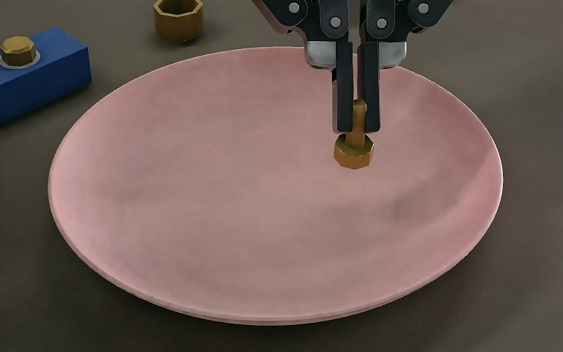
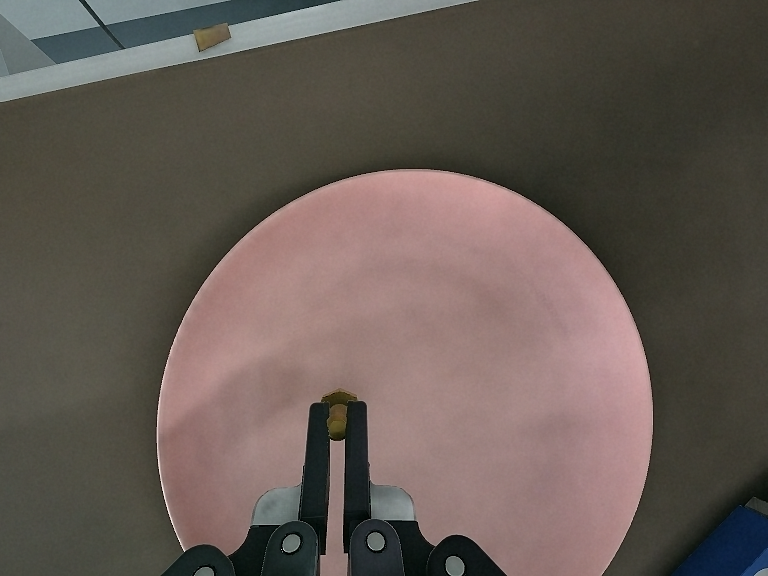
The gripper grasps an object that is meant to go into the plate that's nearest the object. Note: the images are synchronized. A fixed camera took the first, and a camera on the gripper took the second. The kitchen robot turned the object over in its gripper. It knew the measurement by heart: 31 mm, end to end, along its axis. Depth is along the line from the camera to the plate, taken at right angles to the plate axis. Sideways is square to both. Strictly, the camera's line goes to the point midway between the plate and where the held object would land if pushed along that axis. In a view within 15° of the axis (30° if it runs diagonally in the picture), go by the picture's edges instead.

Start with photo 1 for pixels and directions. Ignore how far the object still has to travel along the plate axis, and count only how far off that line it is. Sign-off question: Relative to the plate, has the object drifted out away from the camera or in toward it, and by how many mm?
In toward the camera, 1.0 mm

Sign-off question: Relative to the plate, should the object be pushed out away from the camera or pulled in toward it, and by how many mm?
Out away from the camera, 1.0 mm

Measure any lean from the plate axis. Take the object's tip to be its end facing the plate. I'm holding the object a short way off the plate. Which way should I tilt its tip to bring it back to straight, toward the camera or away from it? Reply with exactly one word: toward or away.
toward

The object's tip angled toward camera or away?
away

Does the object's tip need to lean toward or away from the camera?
It needs to lean toward the camera.

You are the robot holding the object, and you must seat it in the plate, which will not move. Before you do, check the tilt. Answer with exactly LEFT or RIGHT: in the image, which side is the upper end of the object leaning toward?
RIGHT

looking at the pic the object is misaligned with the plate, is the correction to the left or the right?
to the left
